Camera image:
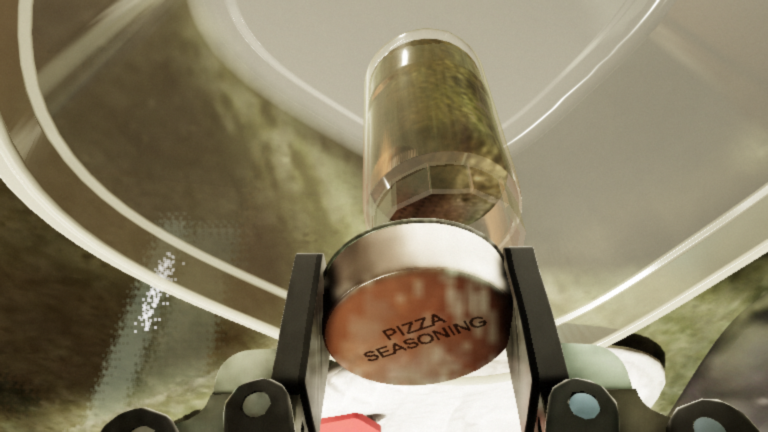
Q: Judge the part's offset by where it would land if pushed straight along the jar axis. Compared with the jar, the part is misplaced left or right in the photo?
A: Left
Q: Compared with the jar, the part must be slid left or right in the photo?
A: Right
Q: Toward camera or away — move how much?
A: 4.2 mm toward the camera.
